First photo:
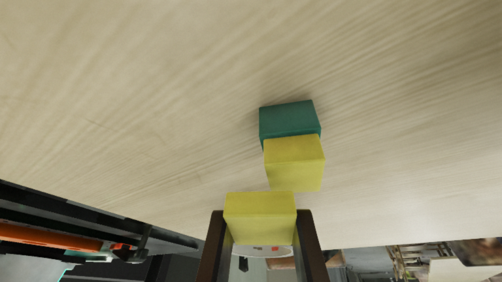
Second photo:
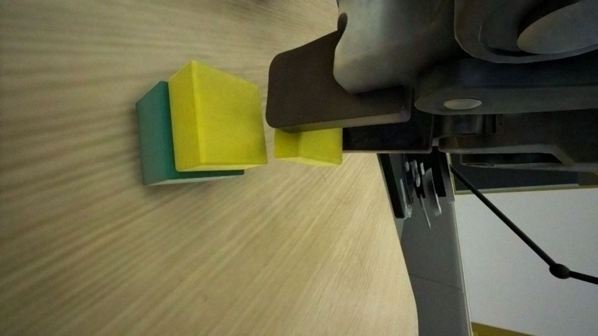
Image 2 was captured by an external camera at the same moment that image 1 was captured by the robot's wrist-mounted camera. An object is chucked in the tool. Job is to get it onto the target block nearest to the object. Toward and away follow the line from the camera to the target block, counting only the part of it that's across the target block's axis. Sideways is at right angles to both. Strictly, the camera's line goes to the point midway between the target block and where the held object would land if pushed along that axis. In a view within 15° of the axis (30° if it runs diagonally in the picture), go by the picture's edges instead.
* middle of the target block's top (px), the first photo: x=294, y=180
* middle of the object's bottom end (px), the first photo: x=261, y=208
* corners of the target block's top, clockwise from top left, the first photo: x=263, y=165, x=326, y=159, x=320, y=192, x=271, y=194
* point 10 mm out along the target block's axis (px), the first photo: x=297, y=198
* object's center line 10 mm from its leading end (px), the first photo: x=261, y=230
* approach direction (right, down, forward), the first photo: [0.03, -0.76, 0.65]
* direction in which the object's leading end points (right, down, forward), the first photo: [0.03, -0.68, 0.73]
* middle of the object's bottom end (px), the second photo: x=299, y=120
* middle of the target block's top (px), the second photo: x=235, y=118
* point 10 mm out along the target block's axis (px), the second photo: x=255, y=109
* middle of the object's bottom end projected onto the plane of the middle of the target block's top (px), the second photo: x=271, y=129
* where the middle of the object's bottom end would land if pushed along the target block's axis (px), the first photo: x=261, y=180

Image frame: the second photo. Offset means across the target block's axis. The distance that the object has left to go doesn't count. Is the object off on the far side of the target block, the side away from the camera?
Yes

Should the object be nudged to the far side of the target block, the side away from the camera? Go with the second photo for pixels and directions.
No

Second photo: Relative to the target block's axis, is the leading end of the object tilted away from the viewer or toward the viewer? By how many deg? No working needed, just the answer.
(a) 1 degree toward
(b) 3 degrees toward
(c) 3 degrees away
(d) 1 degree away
c

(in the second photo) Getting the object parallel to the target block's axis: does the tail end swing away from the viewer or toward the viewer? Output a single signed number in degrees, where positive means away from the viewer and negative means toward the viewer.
3

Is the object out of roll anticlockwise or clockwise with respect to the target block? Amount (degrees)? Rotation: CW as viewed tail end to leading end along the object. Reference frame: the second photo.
clockwise, 6 degrees

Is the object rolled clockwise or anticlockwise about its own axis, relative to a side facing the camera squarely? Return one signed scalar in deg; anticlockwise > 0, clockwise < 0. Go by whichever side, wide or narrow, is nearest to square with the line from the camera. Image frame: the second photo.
-22

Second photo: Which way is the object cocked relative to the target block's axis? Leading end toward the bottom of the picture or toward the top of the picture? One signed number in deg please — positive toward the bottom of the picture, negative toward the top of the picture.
-5

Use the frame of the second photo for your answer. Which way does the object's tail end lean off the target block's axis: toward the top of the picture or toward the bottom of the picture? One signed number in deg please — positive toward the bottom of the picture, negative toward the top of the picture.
5

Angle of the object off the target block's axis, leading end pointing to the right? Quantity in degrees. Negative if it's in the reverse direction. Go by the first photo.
-1
